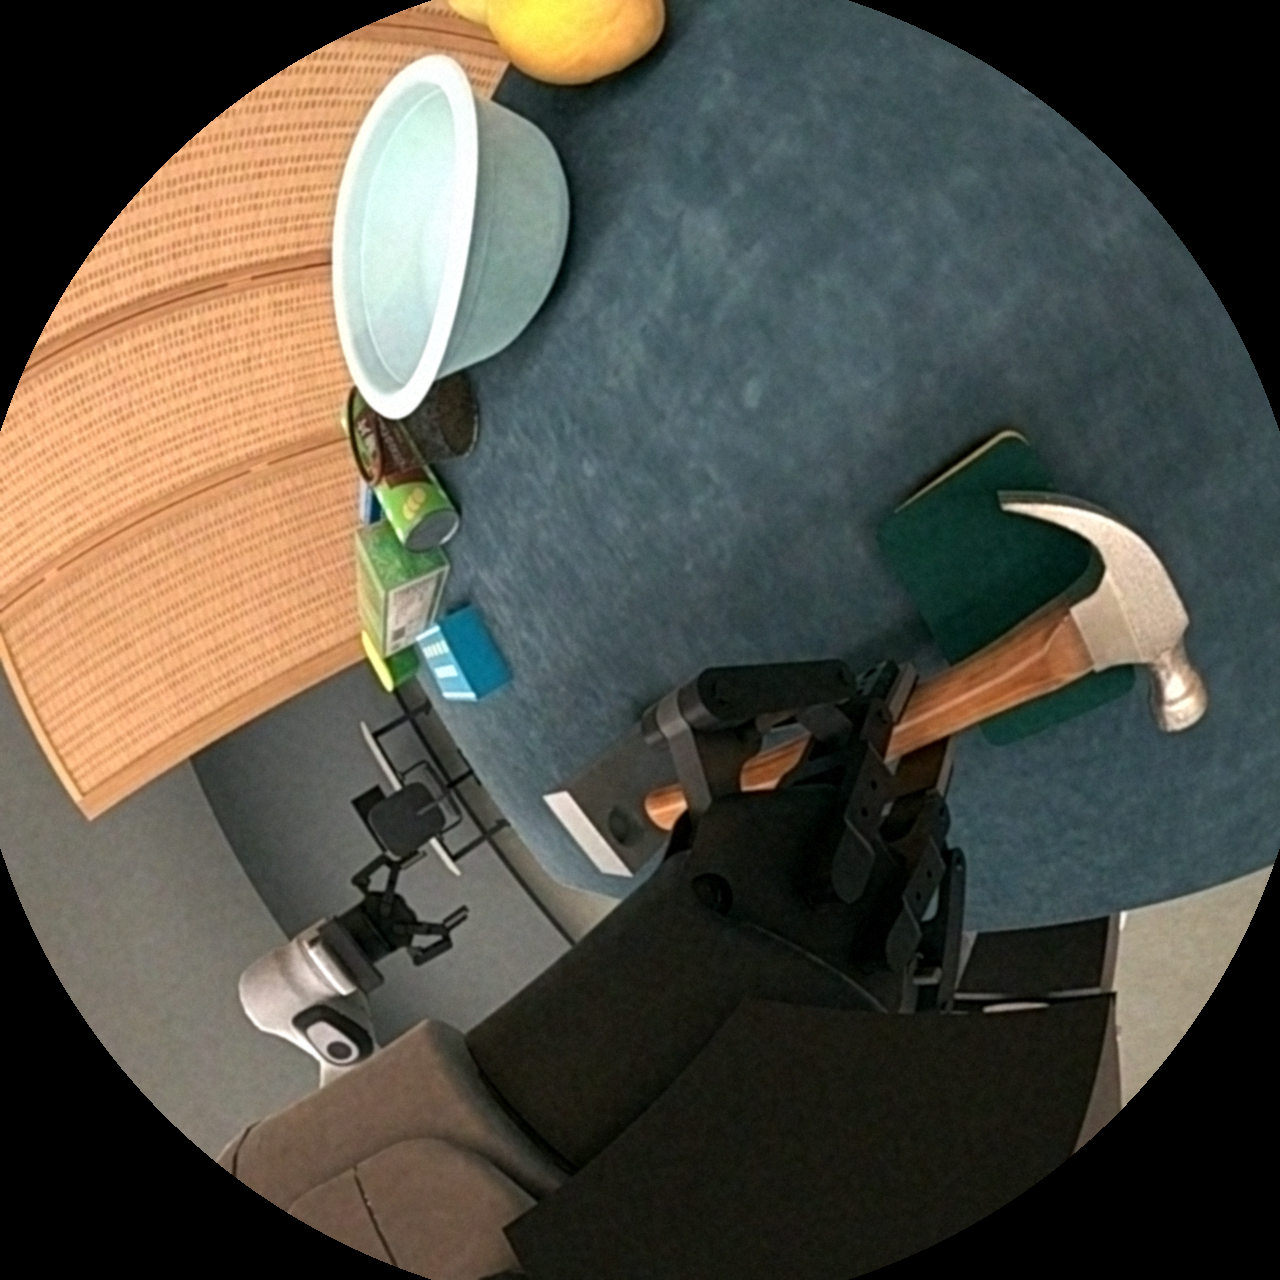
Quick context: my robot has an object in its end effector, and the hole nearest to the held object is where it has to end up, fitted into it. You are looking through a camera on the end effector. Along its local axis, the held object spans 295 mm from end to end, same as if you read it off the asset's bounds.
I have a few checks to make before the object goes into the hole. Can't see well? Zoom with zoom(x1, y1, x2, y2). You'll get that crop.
zoom(580, 760, 700, 880)
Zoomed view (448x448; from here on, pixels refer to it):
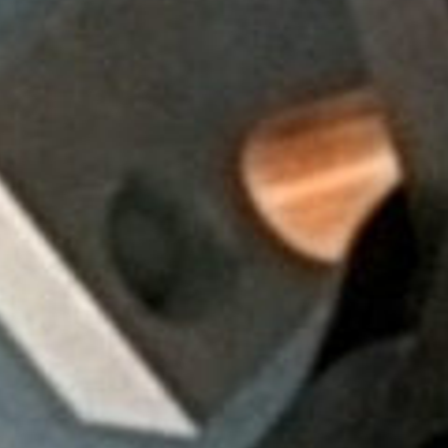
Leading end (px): [301, 188]
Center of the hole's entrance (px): [171, 245]
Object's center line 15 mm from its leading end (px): [345, 174]
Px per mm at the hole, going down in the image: 5.2
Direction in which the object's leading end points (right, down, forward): [-0.47, 0.45, 0.76]
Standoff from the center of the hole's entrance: 30 mm
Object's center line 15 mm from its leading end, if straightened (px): [348, 182]
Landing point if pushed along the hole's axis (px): [217, 197]
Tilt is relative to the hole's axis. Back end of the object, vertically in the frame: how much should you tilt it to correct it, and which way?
5°, down
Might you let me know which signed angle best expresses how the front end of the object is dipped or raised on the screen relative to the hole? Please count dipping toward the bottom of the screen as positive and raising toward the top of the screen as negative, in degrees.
+5°
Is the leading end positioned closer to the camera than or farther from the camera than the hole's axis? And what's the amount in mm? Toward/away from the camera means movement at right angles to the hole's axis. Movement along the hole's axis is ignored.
11 mm farther
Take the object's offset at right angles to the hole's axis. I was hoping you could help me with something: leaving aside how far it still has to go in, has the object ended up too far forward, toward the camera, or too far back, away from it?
back
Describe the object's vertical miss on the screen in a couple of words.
Too far up
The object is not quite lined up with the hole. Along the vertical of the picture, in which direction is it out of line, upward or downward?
Upward
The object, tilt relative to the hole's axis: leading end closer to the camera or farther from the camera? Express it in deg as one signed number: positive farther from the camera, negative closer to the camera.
1
